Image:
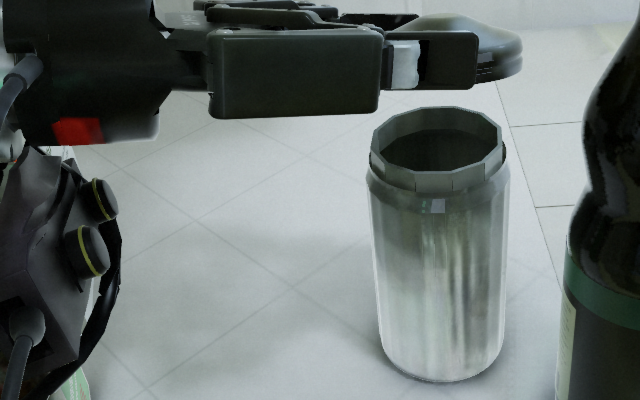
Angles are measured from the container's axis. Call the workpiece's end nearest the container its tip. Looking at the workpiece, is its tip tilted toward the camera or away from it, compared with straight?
toward
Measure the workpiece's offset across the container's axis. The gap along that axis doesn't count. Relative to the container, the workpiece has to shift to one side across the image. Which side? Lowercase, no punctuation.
left
